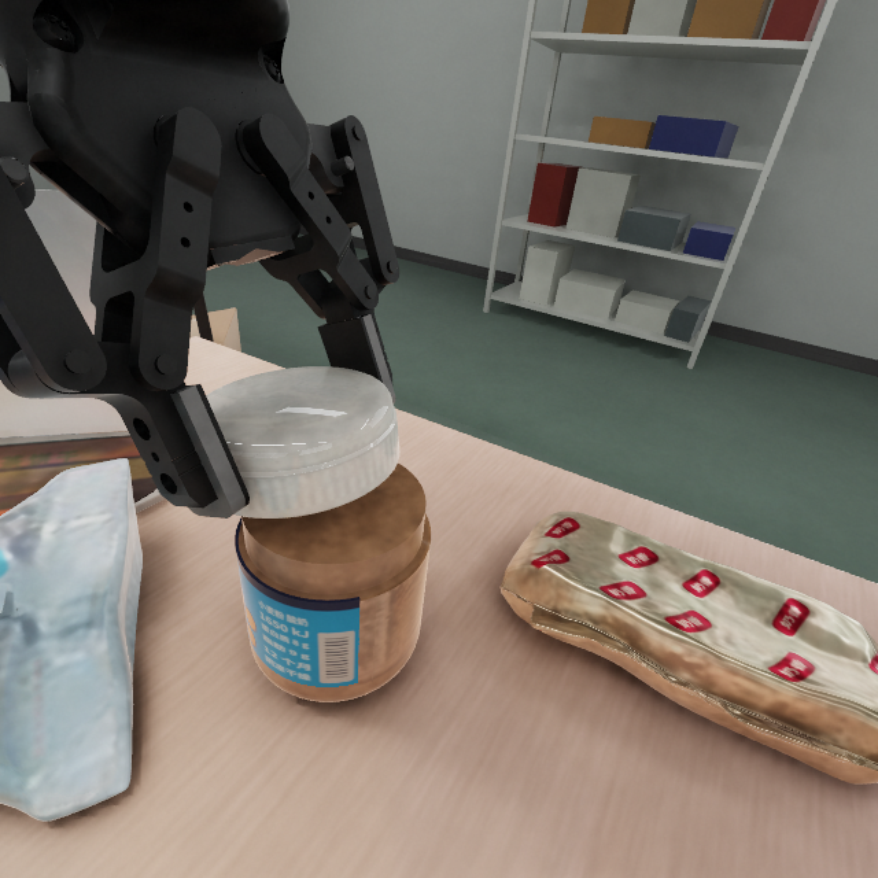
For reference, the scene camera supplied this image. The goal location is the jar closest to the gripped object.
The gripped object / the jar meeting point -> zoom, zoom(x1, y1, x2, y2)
zoom(120, 270, 580, 730)
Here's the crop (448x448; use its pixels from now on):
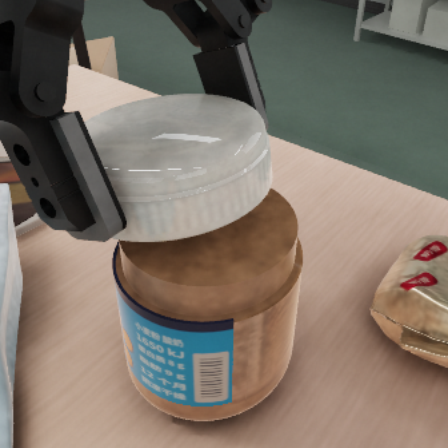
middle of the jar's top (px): (211, 221)
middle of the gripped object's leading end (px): (177, 185)
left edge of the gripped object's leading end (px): (76, 199)
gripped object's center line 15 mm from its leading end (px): (170, 148)
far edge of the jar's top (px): (207, 173)
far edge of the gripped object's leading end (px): (179, 145)
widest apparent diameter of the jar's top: 180 px
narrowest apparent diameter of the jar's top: 112 px
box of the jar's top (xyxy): [118, 173, 298, 285]
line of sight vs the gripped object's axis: 61 degrees
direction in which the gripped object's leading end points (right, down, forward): [0.04, 0.88, 0.47]
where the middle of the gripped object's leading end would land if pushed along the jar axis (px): (178, 197)
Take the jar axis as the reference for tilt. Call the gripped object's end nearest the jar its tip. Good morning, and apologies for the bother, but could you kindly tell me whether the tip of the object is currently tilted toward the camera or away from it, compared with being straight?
Toward
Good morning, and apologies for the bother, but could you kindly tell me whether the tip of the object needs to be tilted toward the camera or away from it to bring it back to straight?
Away
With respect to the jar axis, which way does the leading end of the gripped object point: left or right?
right
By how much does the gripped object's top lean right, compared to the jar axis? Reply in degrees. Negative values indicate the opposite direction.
-7
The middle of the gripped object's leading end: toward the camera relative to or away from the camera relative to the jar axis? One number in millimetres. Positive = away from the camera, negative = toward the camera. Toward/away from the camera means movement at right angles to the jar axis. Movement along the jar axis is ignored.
15.3
